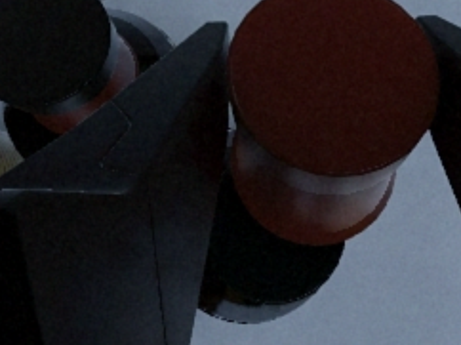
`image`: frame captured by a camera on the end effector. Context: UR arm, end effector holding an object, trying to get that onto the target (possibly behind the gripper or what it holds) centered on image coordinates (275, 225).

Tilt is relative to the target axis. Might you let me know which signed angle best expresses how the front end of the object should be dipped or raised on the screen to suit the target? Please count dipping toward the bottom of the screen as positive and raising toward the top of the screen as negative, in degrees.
-8°

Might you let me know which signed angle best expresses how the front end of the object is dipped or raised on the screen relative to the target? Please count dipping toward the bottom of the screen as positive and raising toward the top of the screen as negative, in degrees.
+8°

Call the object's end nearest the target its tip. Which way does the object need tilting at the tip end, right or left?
Left

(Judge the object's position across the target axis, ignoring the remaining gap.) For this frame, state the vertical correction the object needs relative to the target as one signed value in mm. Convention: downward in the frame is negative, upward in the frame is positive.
-15 mm

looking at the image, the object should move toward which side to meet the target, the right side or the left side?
the left side

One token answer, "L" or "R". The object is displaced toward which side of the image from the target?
R
